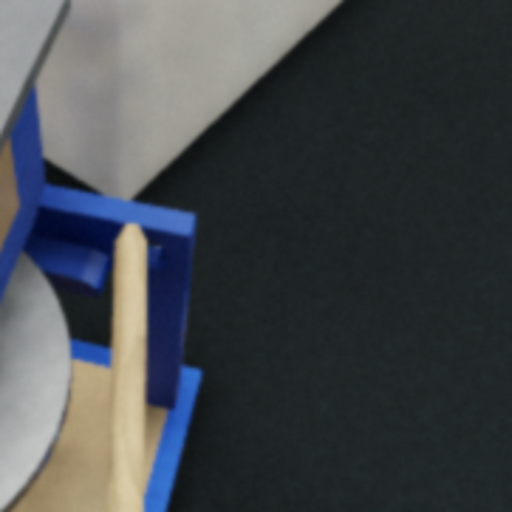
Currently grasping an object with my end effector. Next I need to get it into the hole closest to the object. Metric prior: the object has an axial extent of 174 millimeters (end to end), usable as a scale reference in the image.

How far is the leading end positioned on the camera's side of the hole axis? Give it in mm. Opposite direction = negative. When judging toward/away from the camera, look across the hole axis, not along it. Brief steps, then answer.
Leading end at (131, 225), hole at (149, 254)
Gap along the axis ≈ 5.2 mm
Pushed straight in, it lands at (137, 210)
Its miss has a component of 38.0 px toward the camera
Scale that way ≈ 2.28 px/mm
Offset = 38.0 / 2.28 = 16.7 mm
Final answer: 16.7
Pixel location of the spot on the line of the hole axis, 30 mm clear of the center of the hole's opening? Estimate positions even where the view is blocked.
(119, 345)
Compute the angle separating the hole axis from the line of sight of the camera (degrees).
54°
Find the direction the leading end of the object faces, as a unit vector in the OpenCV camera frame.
[0.05, -0.89, 0.45]
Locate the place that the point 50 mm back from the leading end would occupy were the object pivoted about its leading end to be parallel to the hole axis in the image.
(74, 394)
